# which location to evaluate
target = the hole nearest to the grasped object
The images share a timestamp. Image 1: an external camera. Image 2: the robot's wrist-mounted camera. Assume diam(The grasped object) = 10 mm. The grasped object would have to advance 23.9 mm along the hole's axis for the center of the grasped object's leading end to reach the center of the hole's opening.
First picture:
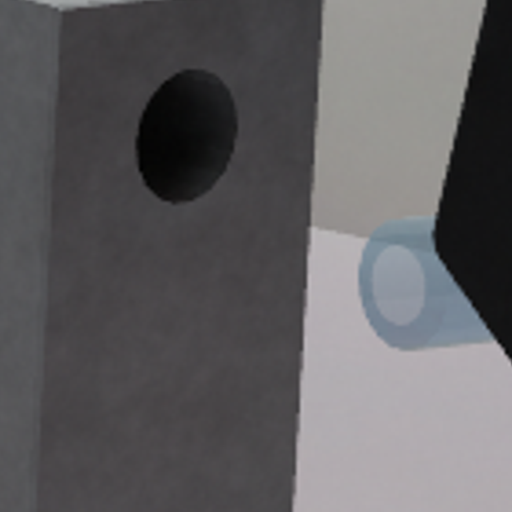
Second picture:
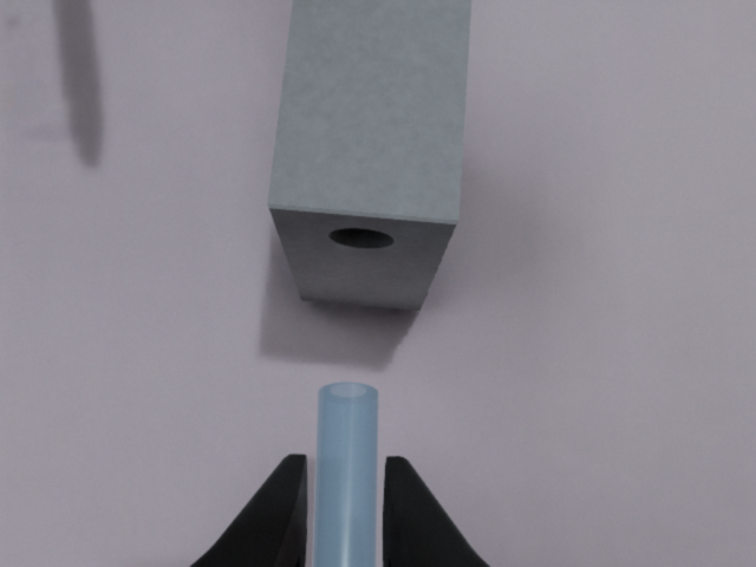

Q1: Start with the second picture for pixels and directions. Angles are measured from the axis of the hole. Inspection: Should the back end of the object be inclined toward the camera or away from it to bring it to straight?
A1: The back end should be inclined 16° away from the camera.

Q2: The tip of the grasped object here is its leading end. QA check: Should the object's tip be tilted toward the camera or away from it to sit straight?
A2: The tip should be tilted 16° toward the camera.

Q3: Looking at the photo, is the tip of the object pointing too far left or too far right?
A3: It's pointing too far left.

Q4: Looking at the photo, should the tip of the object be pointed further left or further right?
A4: It should be pointed further right.

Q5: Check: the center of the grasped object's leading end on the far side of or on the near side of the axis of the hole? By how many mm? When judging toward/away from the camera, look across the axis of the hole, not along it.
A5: 7 mm to the far side

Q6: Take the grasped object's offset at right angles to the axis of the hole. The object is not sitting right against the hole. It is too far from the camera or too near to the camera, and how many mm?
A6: Too far from the camera, by 7 mm.

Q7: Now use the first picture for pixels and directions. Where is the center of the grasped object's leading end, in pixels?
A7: (398, 285)

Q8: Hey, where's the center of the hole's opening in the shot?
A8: (187, 136)

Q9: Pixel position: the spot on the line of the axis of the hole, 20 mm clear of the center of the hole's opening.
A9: (367, 186)

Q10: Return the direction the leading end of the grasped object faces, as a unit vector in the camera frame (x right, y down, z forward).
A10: [-0.70, 0.11, 0.70]

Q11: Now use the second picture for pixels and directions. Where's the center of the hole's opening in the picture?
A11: (361, 238)

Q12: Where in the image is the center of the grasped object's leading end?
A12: (348, 390)

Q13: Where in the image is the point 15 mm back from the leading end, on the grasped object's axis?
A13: (346, 482)

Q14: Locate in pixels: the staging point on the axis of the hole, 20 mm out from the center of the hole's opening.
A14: (350, 361)

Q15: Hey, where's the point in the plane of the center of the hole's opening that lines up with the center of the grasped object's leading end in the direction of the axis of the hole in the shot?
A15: (361, 250)

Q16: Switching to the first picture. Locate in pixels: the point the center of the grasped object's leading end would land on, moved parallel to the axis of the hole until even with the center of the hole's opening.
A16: (182, 220)

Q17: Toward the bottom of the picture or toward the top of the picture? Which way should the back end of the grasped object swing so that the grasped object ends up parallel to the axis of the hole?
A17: Down

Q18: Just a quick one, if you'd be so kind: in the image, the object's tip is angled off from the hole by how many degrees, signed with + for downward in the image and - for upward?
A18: +17°

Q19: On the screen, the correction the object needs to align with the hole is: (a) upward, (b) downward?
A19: (a) upward

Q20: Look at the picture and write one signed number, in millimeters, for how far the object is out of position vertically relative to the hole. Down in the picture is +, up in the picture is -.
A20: +6 mm
